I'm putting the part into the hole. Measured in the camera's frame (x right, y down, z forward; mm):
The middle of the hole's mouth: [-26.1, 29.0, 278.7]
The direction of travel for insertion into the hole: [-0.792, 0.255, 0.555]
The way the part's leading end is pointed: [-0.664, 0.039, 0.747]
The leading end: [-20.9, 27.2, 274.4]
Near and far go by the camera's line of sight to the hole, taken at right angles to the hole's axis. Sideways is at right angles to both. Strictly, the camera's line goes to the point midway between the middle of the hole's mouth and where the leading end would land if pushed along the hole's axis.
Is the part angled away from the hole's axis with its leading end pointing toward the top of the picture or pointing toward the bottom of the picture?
Up
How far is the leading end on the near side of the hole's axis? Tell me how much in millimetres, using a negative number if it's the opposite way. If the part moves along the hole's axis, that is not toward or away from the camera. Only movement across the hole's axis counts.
1
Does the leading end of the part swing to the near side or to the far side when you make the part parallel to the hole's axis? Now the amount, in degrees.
Near side, 15 degrees
